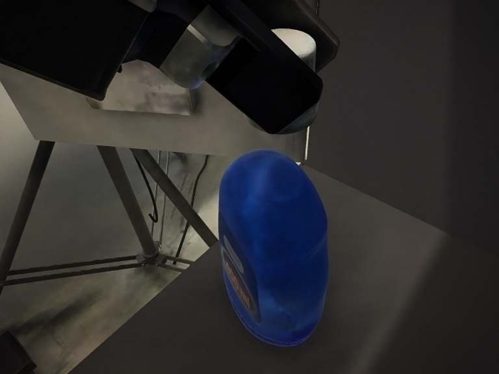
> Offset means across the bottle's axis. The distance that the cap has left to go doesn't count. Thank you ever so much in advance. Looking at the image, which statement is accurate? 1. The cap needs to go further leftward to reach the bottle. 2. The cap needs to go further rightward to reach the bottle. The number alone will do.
1
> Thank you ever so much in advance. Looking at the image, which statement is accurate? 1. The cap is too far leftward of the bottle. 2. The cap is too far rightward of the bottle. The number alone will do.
2
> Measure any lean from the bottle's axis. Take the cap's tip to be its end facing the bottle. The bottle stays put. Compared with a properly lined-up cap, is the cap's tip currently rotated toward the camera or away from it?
The tip is rotated 2° away from the camera.
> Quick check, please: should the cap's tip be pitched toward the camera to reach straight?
Yes
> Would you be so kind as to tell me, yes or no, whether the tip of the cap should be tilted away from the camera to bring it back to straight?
No
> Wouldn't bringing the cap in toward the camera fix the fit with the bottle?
No
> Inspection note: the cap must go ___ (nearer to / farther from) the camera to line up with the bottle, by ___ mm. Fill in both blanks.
Farther from, 2 mm
